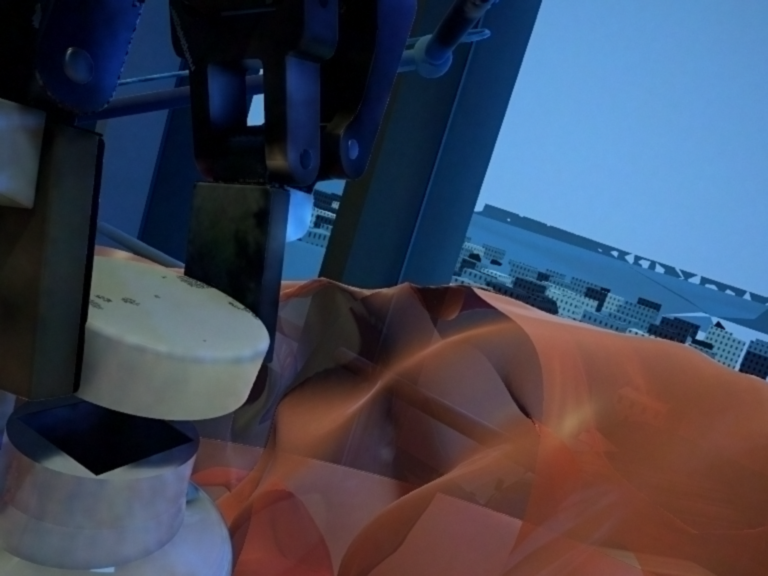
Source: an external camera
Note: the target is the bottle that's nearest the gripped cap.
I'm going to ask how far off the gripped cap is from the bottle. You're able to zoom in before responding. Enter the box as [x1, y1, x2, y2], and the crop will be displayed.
[0, 136, 440, 576]
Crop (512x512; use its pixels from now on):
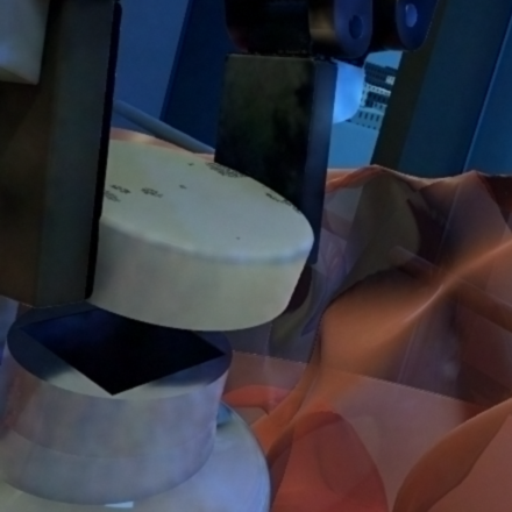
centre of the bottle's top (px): [128, 340]
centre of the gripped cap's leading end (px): [167, 258]
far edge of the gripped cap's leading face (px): [178, 212]
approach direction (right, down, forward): [-0.31, 0.94, 0.16]
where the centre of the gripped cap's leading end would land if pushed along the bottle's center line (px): [147, 333]
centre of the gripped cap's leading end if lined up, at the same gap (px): [147, 262]
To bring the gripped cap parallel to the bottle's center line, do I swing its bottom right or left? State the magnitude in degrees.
right, 5°
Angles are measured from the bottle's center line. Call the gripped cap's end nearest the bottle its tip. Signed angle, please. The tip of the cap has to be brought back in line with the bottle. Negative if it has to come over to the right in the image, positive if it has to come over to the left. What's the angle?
-5°
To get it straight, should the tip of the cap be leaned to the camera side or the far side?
Lean it 3° to the camera side.
